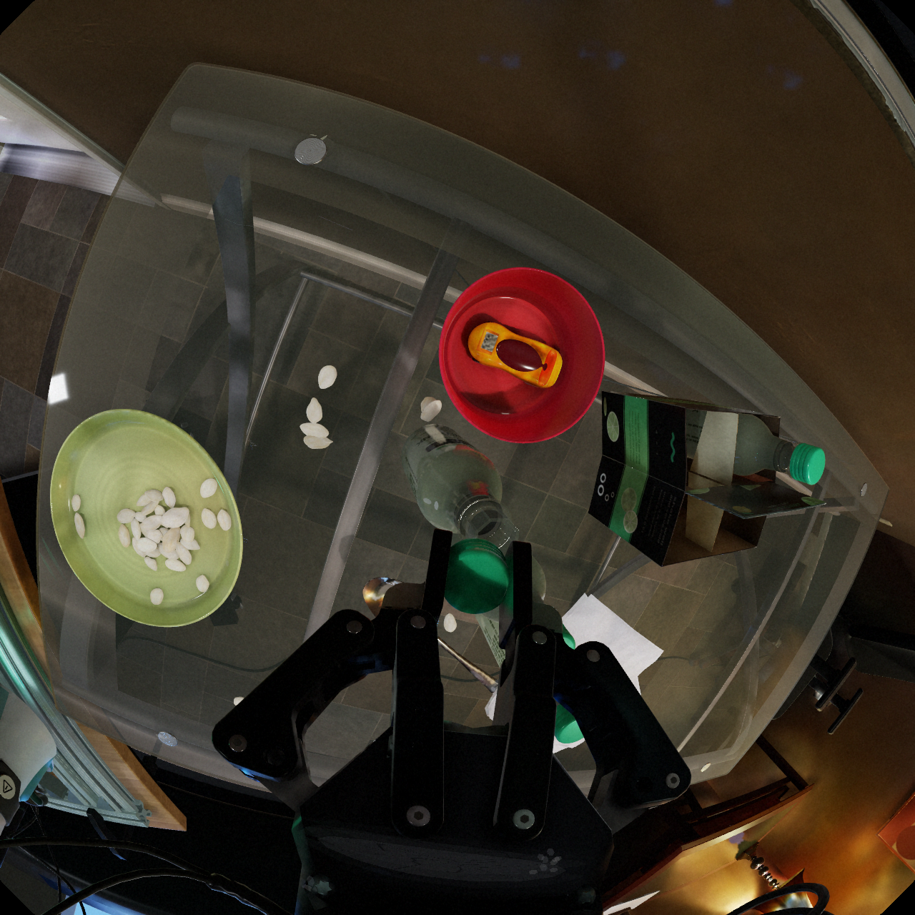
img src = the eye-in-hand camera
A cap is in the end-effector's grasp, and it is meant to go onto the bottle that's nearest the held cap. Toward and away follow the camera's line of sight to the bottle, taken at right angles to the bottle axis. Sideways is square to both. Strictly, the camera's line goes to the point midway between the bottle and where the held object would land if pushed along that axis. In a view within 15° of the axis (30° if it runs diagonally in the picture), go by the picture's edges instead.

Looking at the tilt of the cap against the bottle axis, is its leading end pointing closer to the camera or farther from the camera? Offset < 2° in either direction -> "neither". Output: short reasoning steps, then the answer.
Leading end at (473, 567)
10 mm back along its center line: (475, 577)
If it were straight, that would be at (480, 579)
The difference has a component of 4.1 px closer to the camera
At about 2.2 px/mm, that's 4.1 / 2.2 = 1.9 mm
Its rear end leans asin(1.9 / 10) = 11° that way, so its leading end points farther from the camera
=> Farther
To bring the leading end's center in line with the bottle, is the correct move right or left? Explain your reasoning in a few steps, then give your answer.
Leading end at (473, 567), bottle at (496, 540)
Gap along the axis ≈ 6.4 mm
Pushed straight on, it lands at (469, 560)
Its miss has a component of 33.5 px left
Scale that way ≈ 2.43 px/mm
Offset = 33.5 / 2.43 = 13.8 mm
=> Right
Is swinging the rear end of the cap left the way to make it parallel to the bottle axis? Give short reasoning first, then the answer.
Leading end at (473, 567)
10 mm back along its center line: (475, 577)
If it were straight, that would be at (480, 579)
The difference has a component of 3.2 px left
At about 2.65 px/mm, that's 3.2 / 2.65 = 1.2 mm
Its rear end leans asin(1.2 / 10) = 7° that way, so its leading end points right
=> No
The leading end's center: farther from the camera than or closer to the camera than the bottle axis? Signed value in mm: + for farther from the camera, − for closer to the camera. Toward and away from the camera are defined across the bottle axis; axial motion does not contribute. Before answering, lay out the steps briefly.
Leading end at (473, 567), bottle at (496, 540)
Gap along the axis ≈ 6.4 mm
Pushed straight on, it lands at (469, 560)
Its miss has a component of 2.6 px farther from the camera
Scale that way ≈ 2.09 px/mm
Offset = 2.6 / 2.09 = 1.2 mm
=> 1.2
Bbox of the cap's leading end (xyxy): [441, 536, 506, 596]
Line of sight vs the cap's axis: 22°
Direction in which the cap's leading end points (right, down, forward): [-0.02, -0.13, 0.99]
